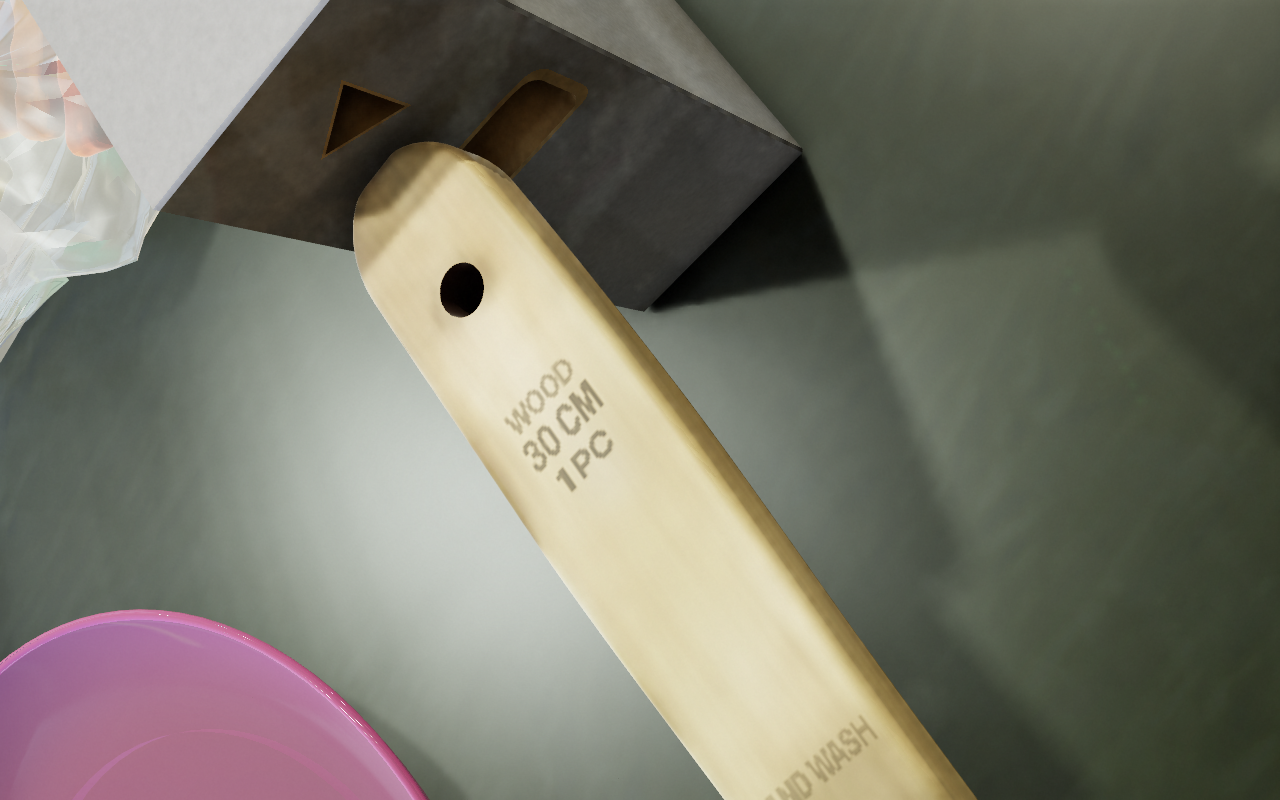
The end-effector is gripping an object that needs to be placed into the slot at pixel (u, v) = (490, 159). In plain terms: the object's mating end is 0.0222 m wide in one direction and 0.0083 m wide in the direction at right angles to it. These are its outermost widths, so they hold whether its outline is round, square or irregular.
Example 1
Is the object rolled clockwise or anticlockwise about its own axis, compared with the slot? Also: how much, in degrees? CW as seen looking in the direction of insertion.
1.1° anticlockwise

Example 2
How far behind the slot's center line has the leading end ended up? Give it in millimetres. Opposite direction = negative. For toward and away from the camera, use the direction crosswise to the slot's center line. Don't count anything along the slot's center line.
-15.9

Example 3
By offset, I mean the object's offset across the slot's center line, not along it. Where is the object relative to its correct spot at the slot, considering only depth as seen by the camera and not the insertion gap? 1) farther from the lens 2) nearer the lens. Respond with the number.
2

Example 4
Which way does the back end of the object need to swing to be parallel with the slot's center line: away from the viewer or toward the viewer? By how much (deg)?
5.5° away
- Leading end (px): (393, 175)
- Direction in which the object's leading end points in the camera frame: [-0.54, -0.72, 0.44]
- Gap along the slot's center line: 3.5 mm
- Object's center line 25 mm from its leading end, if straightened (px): (499, 324)
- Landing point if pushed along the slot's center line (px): (379, 156)
